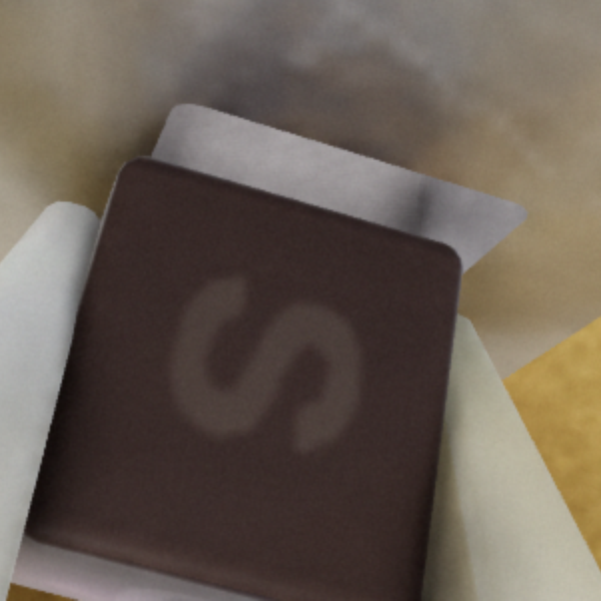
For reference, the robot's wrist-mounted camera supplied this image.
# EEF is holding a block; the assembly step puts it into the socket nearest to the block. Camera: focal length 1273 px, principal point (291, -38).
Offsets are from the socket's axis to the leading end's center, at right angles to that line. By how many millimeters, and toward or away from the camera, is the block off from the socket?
4.1 mm away from the camera.
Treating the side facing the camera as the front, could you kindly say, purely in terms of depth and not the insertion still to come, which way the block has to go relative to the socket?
Toward the front
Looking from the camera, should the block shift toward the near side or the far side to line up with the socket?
Near side
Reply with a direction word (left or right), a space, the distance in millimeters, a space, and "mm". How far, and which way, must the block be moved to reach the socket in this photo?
right 3.7 mm
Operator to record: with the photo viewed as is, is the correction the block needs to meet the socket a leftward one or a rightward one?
Rightward
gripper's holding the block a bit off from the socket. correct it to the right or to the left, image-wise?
to the right
